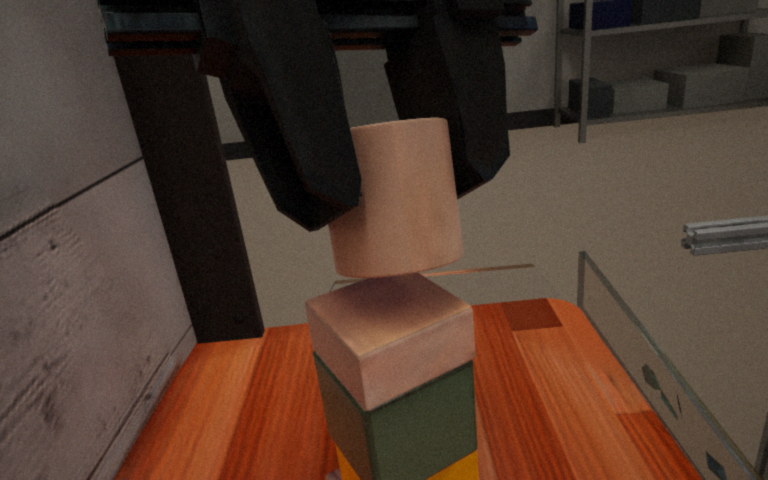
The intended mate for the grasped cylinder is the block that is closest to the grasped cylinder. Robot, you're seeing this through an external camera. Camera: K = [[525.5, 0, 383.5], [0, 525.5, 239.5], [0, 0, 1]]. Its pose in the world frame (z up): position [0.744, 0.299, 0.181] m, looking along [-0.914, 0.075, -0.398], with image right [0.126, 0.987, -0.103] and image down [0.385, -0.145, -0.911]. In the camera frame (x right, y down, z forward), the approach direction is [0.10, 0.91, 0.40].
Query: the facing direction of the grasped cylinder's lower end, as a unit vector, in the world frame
[0.28, 0.01, -0.96]
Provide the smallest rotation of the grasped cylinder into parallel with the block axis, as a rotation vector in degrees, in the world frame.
[0, 16, 0]
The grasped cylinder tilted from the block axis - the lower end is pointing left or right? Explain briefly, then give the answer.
Lower end at (399, 263)
30 mm back along its center line: (380, 128)
If it were straight, that would be at (385, 130)
The difference has a component of 4.4 px left
At about 4.75 px/mm, that's 4.4 / 4.75 = 0.9 mm
Its rear end leans asin(0.9 / 30) = 2° that way, so its lower end points right
So: right
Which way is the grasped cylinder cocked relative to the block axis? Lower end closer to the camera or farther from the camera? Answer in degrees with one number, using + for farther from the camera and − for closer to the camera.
-16
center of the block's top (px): (384, 302)
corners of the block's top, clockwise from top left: (302, 299), (405, 262), (475, 306), (357, 356)
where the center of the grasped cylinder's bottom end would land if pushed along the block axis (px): (403, 301)
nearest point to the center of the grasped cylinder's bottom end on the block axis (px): (380, 264)
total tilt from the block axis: 16°
